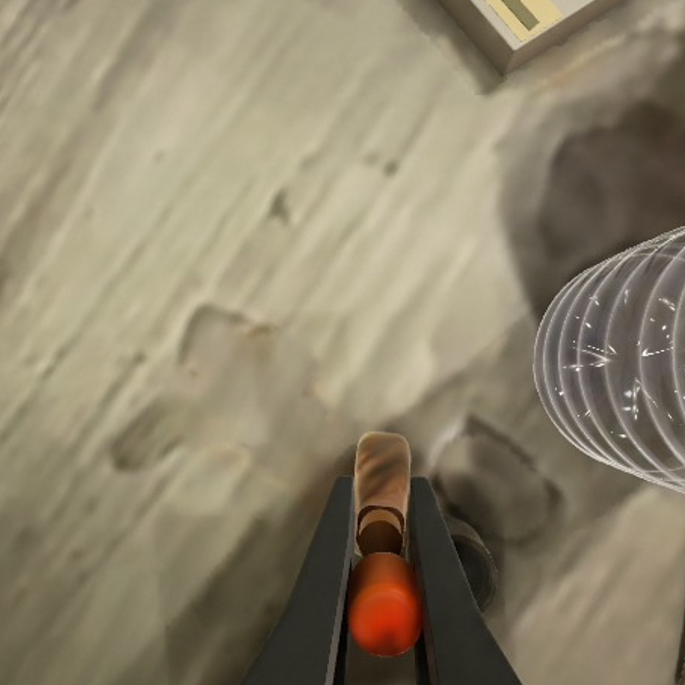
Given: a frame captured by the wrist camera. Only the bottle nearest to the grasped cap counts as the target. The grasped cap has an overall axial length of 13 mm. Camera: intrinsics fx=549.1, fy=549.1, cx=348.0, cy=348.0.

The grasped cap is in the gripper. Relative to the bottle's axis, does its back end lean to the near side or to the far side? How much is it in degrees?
far side, 3°
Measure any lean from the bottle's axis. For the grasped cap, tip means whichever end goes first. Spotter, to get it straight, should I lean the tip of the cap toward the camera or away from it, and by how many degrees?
Away from the camera, 3°
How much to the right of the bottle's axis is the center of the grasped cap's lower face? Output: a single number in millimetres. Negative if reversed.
0.4
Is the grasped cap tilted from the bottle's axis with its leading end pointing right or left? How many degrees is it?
left, 1°
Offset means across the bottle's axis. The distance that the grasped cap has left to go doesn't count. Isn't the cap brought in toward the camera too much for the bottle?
No
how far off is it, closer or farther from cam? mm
farther, 2.4 mm
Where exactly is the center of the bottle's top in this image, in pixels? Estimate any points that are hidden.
(380, 542)
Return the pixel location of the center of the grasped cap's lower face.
(383, 584)
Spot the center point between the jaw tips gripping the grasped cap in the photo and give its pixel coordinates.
(382, 490)
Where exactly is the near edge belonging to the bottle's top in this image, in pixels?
(380, 520)
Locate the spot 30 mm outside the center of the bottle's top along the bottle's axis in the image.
(380, 603)
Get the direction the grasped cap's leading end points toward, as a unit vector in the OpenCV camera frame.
[0.04, -0.02, 1.00]
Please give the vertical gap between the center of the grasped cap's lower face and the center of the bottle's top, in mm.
16.1 mm
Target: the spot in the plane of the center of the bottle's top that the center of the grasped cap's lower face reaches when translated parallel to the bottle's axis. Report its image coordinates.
(382, 554)
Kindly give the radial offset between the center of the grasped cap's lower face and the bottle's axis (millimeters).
2.4 mm
